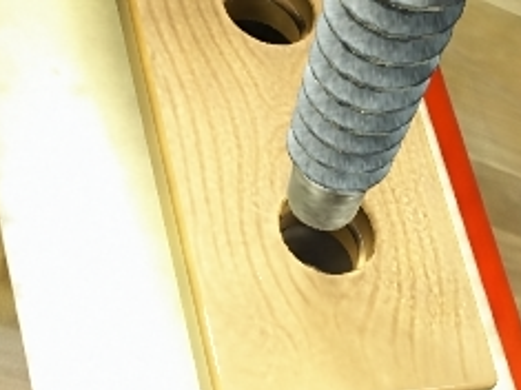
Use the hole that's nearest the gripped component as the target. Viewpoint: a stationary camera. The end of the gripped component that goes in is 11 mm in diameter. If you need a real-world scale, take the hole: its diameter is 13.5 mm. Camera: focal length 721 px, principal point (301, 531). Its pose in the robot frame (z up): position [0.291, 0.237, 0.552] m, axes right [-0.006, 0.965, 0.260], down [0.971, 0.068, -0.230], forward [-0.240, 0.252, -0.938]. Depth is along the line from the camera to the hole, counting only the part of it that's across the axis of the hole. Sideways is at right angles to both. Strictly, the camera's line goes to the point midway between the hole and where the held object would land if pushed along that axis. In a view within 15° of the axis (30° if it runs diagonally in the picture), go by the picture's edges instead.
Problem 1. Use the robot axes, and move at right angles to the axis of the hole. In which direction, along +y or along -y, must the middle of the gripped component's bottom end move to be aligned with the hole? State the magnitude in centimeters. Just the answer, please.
0.47 cm +y

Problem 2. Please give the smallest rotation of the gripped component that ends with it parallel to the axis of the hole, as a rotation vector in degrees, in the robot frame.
[-2, 3, 0]

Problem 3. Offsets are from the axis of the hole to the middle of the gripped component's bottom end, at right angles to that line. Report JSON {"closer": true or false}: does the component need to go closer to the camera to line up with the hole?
{"closer": false}

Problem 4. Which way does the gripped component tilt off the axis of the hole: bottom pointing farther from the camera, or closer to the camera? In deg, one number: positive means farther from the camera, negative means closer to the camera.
-2

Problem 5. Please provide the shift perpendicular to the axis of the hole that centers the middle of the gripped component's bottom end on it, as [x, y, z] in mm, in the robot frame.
[-6.4, 4.7, 0.0]

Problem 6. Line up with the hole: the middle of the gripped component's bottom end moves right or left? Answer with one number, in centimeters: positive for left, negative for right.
-0.21

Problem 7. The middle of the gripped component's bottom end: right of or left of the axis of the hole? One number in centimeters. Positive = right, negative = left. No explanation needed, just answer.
-0.21

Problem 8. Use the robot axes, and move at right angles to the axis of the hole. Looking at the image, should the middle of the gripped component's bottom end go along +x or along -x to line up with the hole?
-x

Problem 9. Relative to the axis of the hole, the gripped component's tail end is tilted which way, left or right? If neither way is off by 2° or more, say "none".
left

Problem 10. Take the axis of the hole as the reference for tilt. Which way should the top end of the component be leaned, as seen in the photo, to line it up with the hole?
Right
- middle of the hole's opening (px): (327, 228)
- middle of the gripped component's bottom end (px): (320, 202)
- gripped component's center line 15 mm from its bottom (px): (360, 92)
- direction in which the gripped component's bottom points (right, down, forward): [-0.23, 0.28, 0.93]

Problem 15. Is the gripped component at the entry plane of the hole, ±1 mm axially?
no
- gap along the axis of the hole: 1.24 cm
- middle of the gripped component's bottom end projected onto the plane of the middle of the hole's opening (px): (293, 264)
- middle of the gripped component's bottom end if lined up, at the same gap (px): (358, 163)
